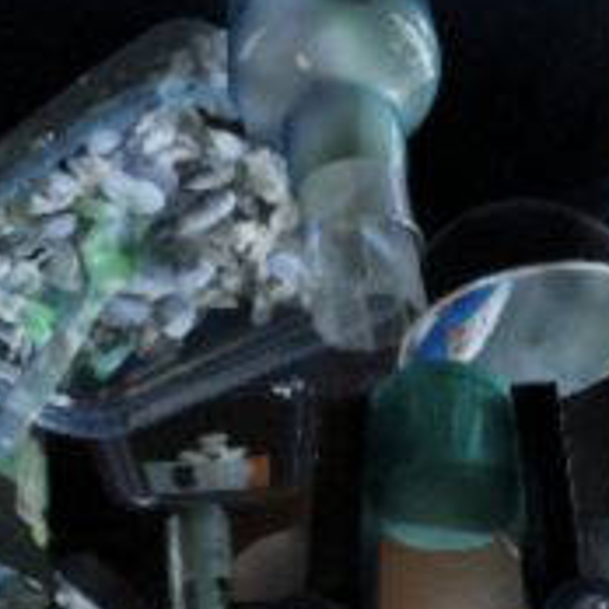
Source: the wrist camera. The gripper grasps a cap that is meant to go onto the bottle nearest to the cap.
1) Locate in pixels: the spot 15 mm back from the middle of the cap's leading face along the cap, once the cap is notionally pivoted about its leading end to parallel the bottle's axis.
[458, 489]
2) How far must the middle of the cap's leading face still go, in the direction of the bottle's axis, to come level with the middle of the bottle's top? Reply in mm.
19 mm
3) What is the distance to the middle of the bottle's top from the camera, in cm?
16.3 cm
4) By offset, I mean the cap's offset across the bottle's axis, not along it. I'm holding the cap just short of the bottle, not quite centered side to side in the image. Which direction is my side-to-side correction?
Leftward.
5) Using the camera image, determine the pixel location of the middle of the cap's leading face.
[442, 409]
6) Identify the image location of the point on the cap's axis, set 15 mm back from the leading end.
[443, 479]
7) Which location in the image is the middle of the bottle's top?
[371, 321]
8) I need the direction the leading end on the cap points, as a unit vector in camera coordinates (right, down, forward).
[-0.05, -0.70, 0.71]
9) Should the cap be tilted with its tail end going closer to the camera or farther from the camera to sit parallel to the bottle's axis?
farther
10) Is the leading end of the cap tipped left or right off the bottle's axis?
right
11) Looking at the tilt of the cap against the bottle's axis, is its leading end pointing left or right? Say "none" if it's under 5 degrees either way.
right
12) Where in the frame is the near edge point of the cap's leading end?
[437, 358]
